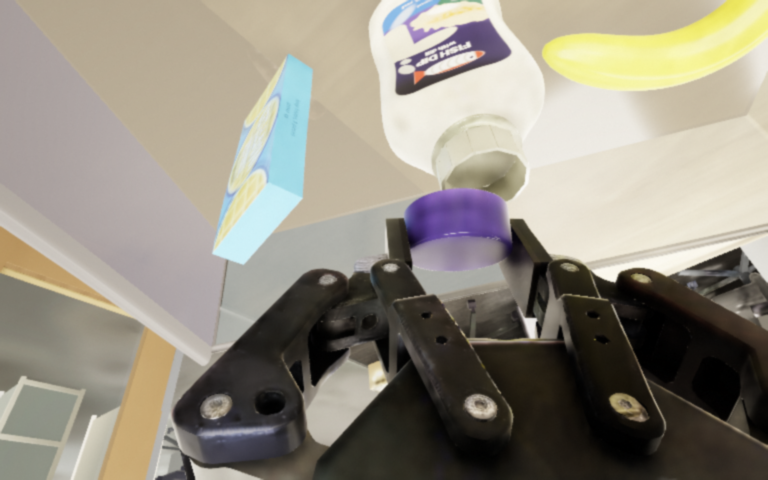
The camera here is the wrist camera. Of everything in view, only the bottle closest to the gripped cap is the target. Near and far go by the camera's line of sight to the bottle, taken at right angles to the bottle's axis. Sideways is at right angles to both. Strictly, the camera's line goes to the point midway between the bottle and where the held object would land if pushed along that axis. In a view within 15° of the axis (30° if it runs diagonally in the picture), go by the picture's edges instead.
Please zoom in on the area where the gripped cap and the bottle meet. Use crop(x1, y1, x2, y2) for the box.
crop(310, 70, 590, 350)
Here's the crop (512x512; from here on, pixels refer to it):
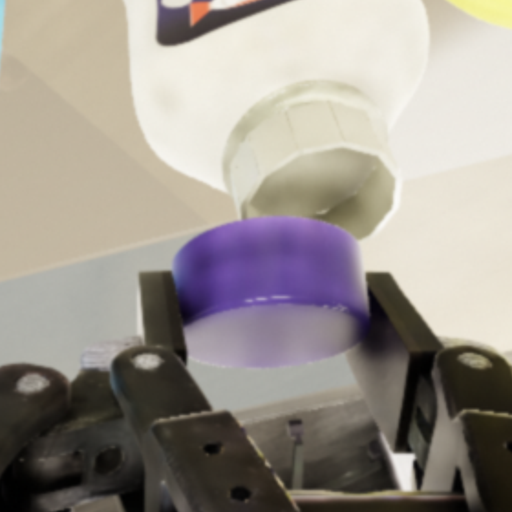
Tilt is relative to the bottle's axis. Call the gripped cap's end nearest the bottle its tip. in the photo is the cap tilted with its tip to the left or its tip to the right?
right
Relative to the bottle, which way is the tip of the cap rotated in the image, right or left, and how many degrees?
Right, 10 degrees
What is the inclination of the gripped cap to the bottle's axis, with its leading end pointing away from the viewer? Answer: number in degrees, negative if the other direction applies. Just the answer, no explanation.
-15
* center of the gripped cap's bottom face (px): (263, 262)
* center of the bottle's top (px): (320, 207)
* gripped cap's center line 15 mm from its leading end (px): (268, 327)
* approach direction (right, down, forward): [-0.08, -0.77, 0.63]
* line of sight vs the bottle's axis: 46 degrees
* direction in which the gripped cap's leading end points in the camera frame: [-0.01, -0.93, 0.37]
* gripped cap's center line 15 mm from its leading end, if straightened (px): (277, 316)
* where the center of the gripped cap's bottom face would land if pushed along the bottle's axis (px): (252, 219)
